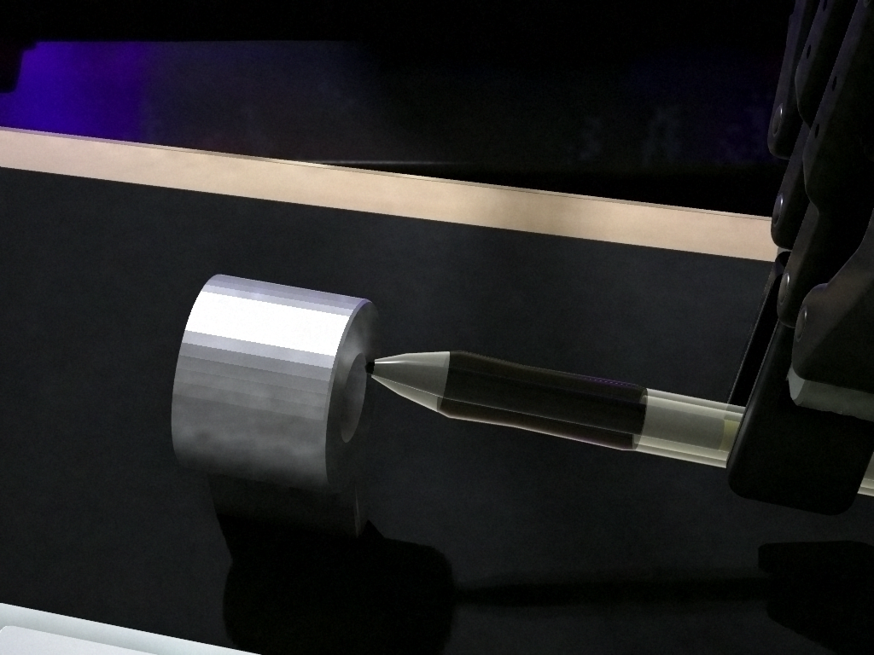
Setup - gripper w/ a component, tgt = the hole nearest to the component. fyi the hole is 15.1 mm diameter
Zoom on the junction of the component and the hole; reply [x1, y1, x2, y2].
[230, 170, 560, 500]
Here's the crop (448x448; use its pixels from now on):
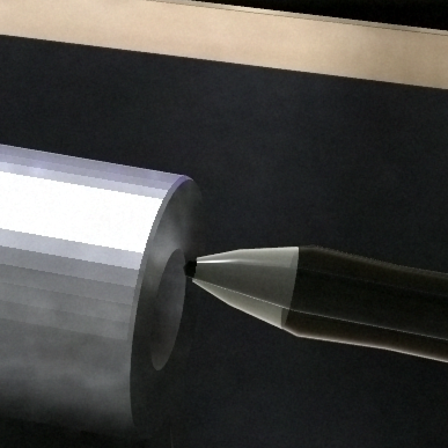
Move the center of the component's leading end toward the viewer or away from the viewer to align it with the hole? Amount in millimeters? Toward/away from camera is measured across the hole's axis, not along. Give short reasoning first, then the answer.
Leading end at (182, 268), hole at (168, 309)
Gap along the axis ≈ 0.3 mm
Pushed straight in, it lands at (180, 267)
Its miss has a component of 4.7 px away from the viewer
Scale that way ≈ 1.86 px/mm
Offset = 4.7 / 1.86 = 2.5 mm
So: toward, 2.5 mm
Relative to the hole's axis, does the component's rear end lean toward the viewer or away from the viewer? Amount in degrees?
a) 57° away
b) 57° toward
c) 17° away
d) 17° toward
c
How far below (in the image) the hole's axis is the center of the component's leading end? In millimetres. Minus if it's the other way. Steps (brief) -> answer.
Leading end at (182, 268), hole at (168, 309)
Gap along the axis ≈ 0.3 mm
Pushed straight in, it lands at (180, 267)
Its miss has a component of 43.2 px toward the top of the picture
Scale that way ≈ 8.12 px/mm
Offset = 43.2 / 8.12 = 5.3 mm
So: -5.3
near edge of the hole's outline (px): (154, 307)
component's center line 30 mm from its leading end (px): (419, 312)
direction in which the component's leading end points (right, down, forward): [-0.98, -0.19, -0.09]
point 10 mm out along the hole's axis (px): (246, 323)
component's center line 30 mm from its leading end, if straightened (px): (418, 309)
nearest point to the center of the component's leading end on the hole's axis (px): (170, 309)
